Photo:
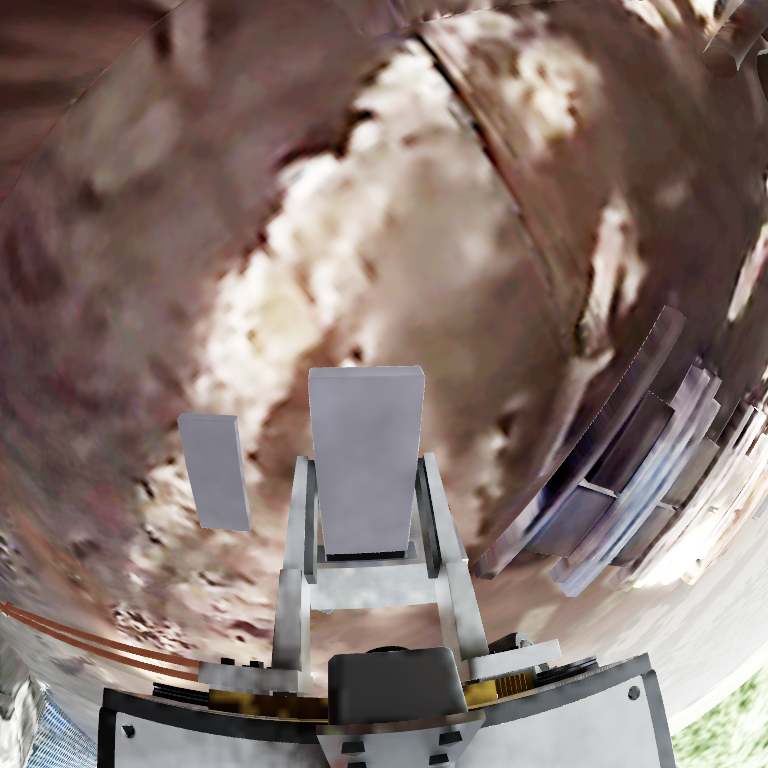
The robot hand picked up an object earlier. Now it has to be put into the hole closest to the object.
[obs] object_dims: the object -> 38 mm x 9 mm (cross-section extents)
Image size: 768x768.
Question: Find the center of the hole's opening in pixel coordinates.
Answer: [366, 552]
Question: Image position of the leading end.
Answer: [366, 546]
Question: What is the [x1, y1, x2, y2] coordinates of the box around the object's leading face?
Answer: [325, 536, 407, 555]
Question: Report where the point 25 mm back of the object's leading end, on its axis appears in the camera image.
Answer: [365, 510]
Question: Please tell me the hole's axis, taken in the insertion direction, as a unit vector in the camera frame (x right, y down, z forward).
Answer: [-0.02, 0.93, 0.38]
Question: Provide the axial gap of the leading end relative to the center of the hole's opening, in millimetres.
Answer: 3.9
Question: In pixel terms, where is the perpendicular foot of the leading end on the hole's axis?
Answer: [366, 547]
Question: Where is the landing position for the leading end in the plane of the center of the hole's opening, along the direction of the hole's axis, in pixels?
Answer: [366, 551]
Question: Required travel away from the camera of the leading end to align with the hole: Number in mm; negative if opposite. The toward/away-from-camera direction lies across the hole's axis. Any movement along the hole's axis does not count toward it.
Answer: -0.6
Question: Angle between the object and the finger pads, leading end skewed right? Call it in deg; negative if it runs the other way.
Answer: 0.0
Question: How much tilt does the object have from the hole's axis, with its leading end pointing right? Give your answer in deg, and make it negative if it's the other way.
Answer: -0.4
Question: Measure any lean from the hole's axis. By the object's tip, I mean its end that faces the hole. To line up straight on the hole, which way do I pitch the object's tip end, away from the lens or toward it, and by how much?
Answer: Toward the lens, 5.7°
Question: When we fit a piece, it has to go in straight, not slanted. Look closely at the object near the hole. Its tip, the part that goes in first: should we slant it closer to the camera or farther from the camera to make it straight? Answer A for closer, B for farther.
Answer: A
